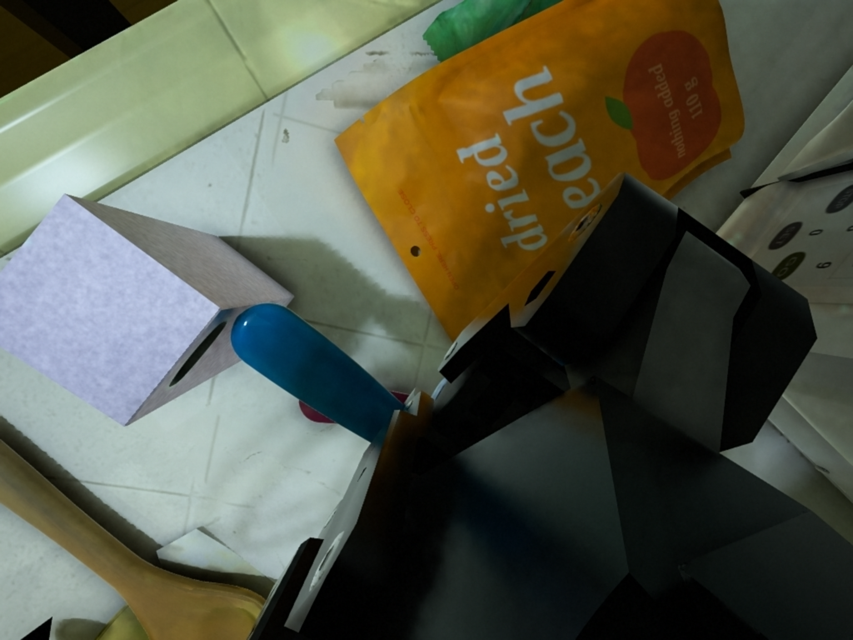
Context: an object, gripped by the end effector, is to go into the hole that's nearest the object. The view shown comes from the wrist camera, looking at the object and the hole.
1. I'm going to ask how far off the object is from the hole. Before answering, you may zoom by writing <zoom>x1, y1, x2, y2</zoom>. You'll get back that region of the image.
<zoom>80, 120, 370, 410</zoom>
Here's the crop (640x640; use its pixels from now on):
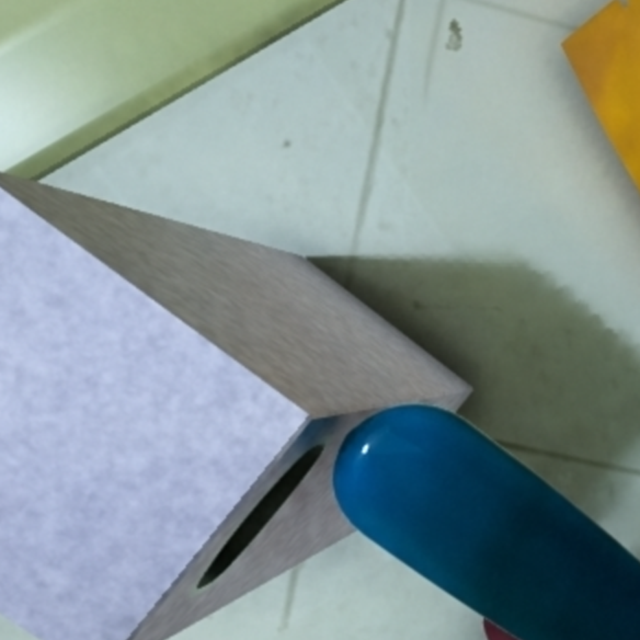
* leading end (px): (351, 432)
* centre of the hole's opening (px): (261, 515)
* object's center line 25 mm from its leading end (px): (490, 535)
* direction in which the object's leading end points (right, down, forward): [-0.76, -0.63, -0.18]
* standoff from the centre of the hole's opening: 2.6 mm
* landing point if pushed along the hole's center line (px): (336, 421)
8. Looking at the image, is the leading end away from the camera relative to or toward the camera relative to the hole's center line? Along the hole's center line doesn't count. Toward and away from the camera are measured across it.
toward
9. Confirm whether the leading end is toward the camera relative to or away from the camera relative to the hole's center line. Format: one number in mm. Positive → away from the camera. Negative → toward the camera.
-6.5
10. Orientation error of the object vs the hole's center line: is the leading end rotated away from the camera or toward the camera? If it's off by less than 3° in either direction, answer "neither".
neither
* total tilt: 1°
